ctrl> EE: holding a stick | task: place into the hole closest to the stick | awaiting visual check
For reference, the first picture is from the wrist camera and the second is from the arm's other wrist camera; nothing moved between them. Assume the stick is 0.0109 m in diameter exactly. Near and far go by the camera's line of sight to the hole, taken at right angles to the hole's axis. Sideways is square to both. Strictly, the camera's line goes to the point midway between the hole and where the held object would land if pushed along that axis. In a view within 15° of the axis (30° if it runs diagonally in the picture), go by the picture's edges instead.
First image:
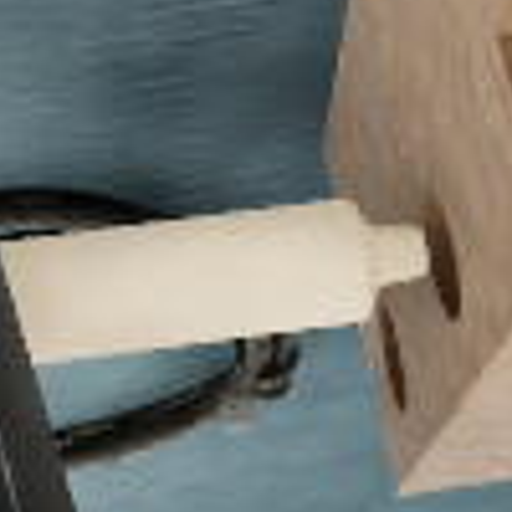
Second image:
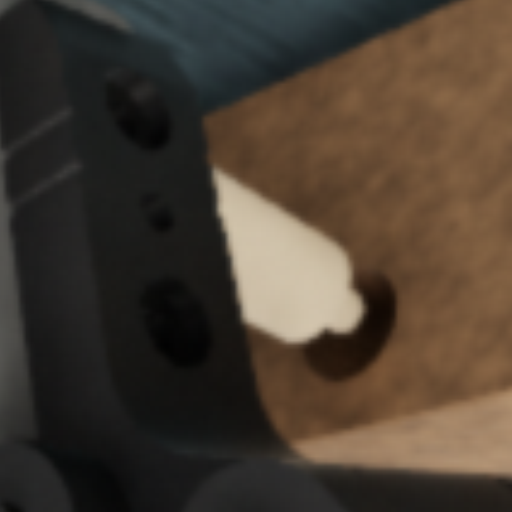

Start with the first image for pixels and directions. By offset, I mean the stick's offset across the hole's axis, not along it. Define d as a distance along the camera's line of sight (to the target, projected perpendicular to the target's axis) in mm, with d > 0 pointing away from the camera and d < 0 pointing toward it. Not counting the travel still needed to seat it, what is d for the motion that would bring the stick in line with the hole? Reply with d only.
1.6

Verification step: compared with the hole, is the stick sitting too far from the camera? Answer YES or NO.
NO
